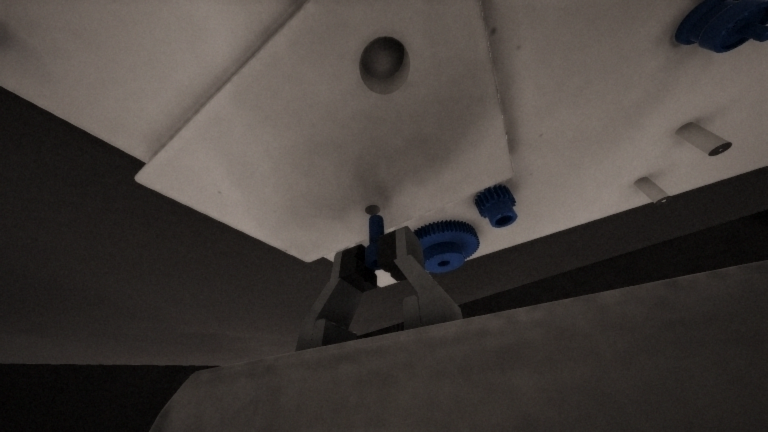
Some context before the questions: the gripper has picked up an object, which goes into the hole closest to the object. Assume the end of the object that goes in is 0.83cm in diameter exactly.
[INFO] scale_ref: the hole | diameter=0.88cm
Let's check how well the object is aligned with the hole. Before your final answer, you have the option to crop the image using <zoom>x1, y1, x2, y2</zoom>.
<zoom>310, 180, 410, 280</zoom>
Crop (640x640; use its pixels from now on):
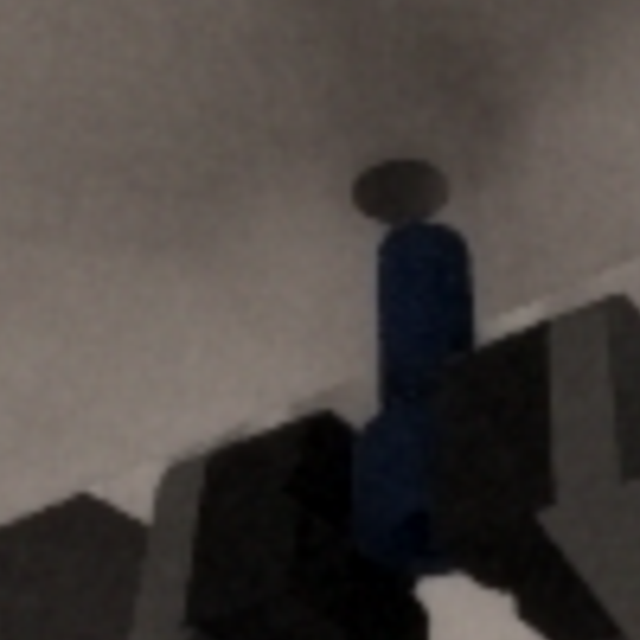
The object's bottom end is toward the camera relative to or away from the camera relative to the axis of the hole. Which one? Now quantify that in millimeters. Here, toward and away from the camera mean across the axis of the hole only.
0.0 mm
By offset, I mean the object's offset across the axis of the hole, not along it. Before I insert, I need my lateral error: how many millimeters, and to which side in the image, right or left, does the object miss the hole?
1.6 mm, right
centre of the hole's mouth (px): x=401, y=193
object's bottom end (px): x=423, y=251
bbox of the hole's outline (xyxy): [352, 161, 450, 224]
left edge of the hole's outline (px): x=352, y=197
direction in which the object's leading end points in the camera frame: [-0.07, -0.73, 0.68]
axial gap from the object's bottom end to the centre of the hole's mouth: 6.8 mm
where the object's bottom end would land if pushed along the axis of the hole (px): x=419, y=193
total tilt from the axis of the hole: 4 degrees
